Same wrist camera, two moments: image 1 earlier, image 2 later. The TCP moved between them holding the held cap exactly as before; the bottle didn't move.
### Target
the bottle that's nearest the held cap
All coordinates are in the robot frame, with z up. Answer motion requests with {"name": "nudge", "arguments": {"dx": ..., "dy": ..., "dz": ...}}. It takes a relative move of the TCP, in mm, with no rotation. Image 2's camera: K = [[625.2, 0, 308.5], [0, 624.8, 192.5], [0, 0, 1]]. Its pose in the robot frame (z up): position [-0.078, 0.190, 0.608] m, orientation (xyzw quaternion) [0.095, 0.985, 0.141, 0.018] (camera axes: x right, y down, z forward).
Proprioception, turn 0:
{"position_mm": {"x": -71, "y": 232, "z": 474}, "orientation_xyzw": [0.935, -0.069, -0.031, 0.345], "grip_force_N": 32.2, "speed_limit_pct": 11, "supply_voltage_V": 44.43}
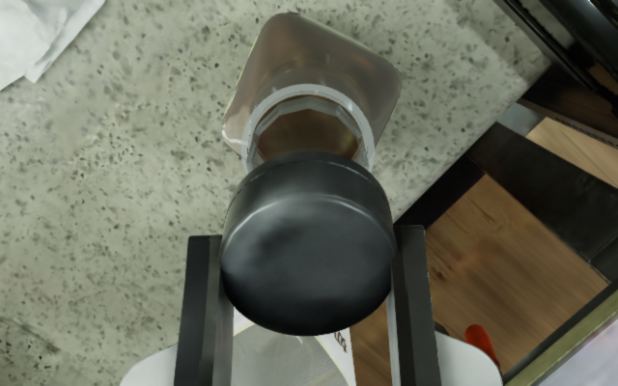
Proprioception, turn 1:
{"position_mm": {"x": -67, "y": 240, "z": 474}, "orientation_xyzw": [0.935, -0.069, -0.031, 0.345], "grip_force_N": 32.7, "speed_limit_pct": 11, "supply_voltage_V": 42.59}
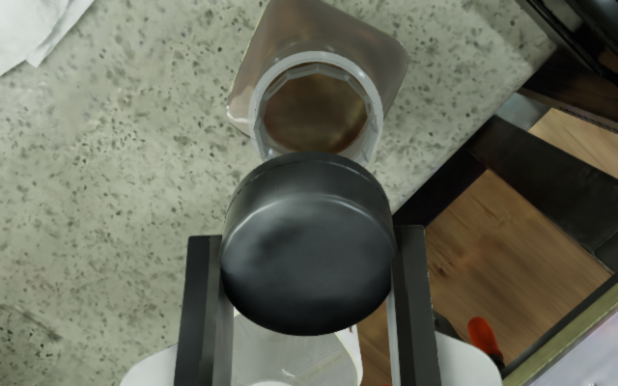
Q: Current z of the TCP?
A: 474
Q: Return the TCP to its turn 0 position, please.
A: {"name": "nudge", "arguments": {"dx": -4, "dy": -8, "dz": 0}}
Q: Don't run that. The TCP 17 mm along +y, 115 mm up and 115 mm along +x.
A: {"name": "nudge", "arguments": {"dx": 115, "dy": 17, "dz": 115}}
